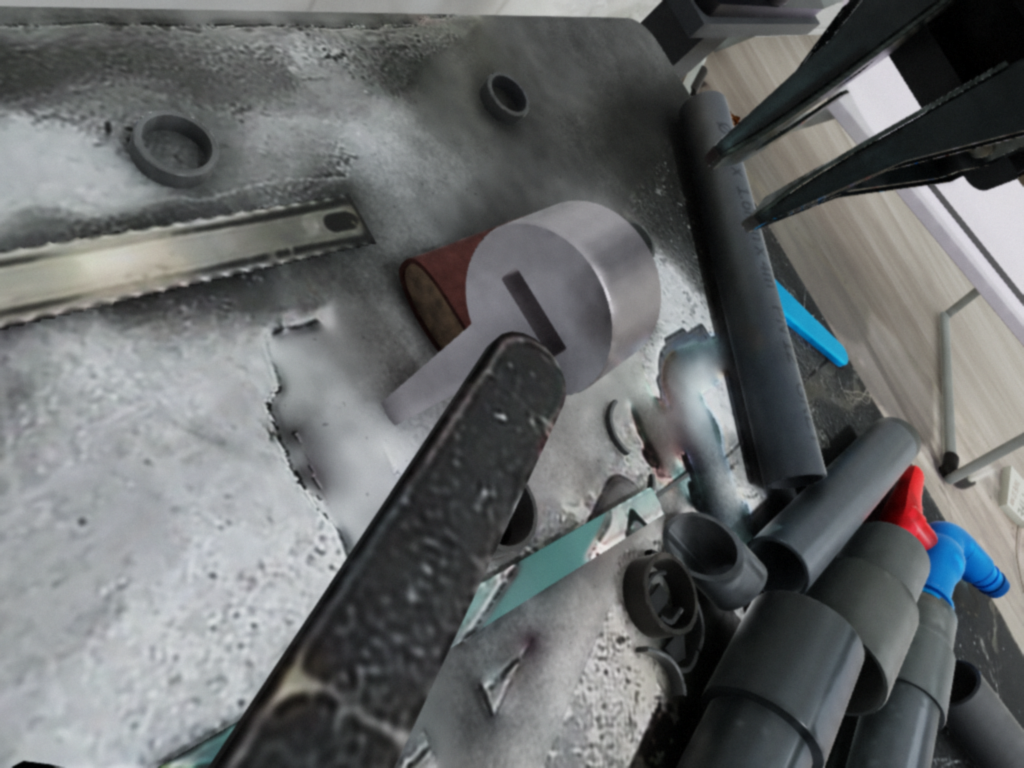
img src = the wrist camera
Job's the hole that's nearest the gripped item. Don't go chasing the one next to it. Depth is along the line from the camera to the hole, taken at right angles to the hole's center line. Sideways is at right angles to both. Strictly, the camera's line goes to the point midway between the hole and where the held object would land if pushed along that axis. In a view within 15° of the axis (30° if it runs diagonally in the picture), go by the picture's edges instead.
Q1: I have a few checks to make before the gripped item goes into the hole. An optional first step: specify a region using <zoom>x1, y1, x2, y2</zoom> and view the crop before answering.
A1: <zoom>280, 120, 800, 640</zoom>
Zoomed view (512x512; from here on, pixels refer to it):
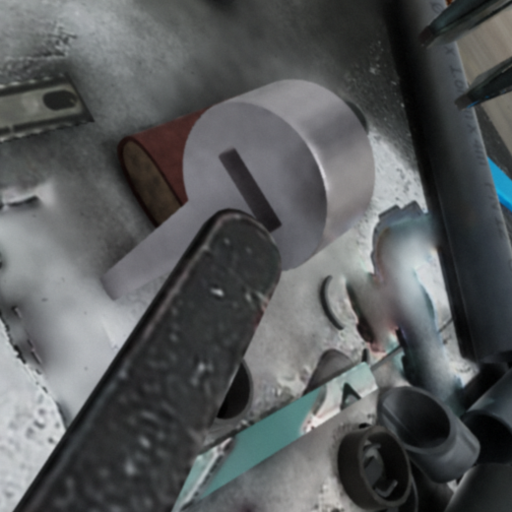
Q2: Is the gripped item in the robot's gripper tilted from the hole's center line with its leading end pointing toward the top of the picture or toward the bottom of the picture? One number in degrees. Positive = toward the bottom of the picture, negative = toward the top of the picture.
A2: -18
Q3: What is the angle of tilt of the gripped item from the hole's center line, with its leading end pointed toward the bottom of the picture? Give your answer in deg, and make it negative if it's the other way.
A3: -18
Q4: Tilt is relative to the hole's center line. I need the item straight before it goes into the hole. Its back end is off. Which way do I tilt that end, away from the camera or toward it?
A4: Away from the camera.
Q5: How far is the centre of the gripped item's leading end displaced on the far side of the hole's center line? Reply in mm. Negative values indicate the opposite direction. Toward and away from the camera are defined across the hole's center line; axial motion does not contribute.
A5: -3.6
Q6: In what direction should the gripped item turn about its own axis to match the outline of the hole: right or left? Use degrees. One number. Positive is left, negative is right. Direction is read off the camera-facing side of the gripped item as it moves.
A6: -3
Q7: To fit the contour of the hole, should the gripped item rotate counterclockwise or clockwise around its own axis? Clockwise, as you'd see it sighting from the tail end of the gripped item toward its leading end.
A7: Clockwise
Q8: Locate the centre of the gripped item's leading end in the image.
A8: (256, 226)
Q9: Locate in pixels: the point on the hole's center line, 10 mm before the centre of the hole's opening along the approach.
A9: (223, 205)
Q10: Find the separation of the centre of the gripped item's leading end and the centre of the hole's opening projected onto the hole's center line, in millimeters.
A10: 8.0
